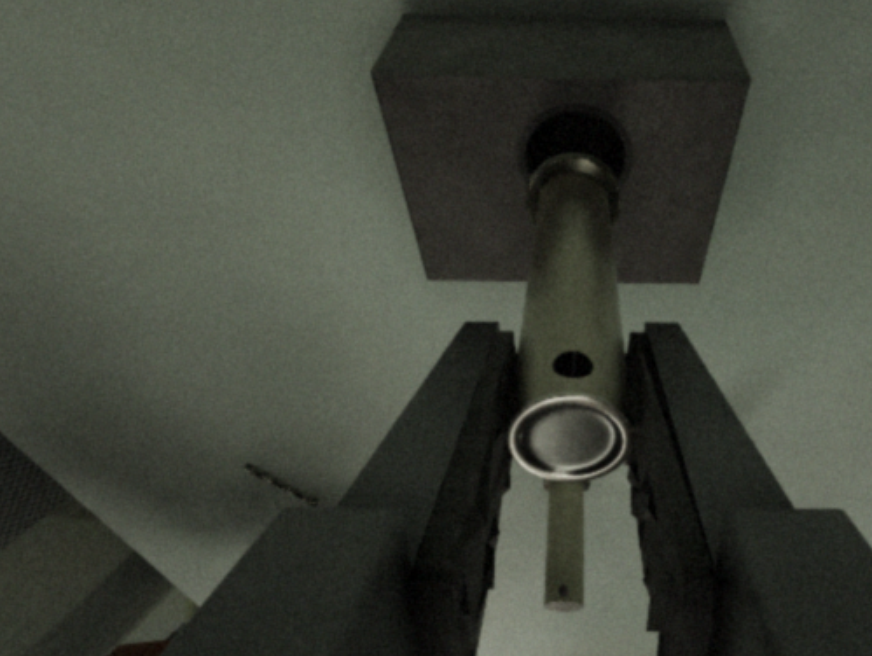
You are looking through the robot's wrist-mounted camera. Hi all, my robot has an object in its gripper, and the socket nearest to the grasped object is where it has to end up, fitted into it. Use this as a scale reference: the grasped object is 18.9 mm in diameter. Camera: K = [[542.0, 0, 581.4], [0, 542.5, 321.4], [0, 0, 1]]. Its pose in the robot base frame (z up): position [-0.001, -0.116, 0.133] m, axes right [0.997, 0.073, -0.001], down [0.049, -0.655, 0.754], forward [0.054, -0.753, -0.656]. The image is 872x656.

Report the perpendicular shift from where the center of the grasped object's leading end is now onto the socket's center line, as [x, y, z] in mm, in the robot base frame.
[0.2, 0.0, 0.0]
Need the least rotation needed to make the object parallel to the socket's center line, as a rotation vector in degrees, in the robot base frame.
[13, 0, 0]
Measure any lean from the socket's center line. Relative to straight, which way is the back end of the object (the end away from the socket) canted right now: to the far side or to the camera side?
Camera side
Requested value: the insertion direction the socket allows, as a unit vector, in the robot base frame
[0.00, 0.00, -1.00]
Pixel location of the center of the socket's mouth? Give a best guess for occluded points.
[575, 159]
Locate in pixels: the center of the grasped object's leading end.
[573, 198]
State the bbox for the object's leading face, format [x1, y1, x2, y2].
[526, 151, 620, 240]
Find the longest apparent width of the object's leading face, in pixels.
95 px
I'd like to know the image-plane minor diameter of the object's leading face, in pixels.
89 px
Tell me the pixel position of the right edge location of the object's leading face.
[621, 199]
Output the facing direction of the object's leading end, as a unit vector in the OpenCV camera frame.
[-0.01, -0.59, 0.81]
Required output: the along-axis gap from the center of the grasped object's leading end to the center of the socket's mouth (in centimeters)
1.4 cm
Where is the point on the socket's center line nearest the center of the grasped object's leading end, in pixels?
[574, 198]
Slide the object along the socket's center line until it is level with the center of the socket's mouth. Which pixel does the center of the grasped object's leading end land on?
[574, 159]
